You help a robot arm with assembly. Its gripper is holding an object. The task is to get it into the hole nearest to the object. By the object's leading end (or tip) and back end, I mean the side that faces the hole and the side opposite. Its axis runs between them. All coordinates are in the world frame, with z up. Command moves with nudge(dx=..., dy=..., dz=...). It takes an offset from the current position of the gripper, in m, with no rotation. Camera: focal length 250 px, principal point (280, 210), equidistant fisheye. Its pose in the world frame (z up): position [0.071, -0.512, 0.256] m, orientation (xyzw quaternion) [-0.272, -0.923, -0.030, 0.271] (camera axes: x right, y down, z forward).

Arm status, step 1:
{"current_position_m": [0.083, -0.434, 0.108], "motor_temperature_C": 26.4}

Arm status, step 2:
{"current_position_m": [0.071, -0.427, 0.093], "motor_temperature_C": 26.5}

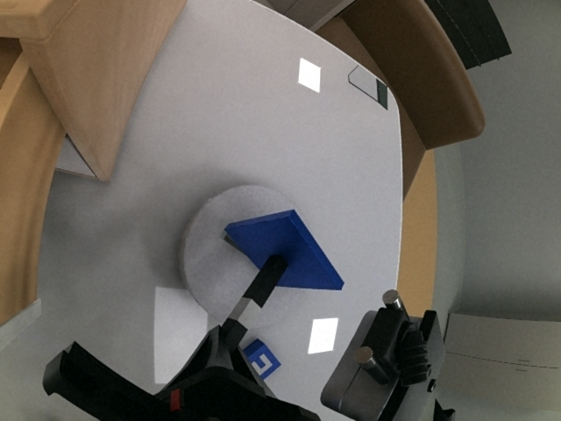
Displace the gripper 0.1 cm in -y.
nudge(dx=0.000, dy=-0.001, dz=0.000)
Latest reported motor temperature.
26.5 C
